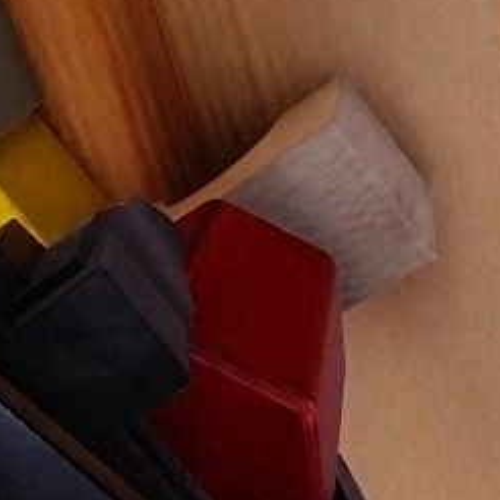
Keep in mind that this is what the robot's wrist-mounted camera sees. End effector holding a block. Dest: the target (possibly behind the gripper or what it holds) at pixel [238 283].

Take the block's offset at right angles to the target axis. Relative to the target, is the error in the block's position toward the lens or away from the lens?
Away from the lens
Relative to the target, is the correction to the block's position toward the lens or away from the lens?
Toward the lens
